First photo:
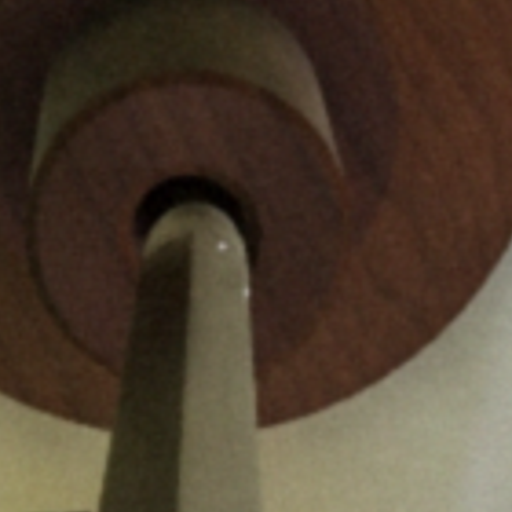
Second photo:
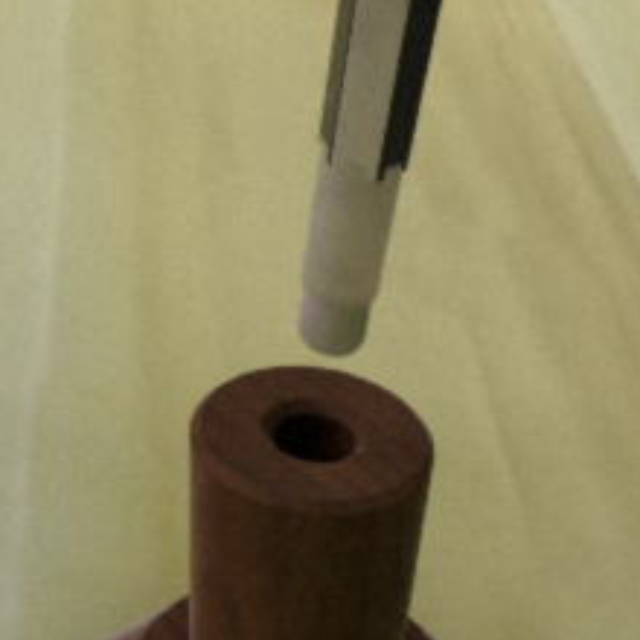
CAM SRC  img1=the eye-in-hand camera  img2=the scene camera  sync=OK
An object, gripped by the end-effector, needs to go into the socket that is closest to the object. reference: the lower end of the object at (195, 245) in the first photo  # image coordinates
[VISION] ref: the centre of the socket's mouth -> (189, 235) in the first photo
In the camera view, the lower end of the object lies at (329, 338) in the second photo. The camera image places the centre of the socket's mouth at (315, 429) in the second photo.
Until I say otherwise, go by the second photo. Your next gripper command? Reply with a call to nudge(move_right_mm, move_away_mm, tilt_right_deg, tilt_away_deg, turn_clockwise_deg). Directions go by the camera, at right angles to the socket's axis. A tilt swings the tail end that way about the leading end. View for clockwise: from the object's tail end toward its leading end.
nudge(-0.7, 2.7, -4, 7, 0)

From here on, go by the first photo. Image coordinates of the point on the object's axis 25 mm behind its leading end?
(192, 302)

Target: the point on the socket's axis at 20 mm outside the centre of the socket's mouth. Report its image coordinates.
(194, 312)

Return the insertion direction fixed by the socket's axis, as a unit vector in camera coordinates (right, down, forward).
[0.02, -0.08, 1.00]

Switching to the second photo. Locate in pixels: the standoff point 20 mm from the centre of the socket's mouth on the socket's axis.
(329, 255)

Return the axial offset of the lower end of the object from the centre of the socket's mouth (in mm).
12.7

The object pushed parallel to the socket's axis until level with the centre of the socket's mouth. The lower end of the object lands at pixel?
(320, 445)

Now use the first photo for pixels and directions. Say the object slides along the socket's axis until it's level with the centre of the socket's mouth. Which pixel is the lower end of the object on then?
(191, 200)
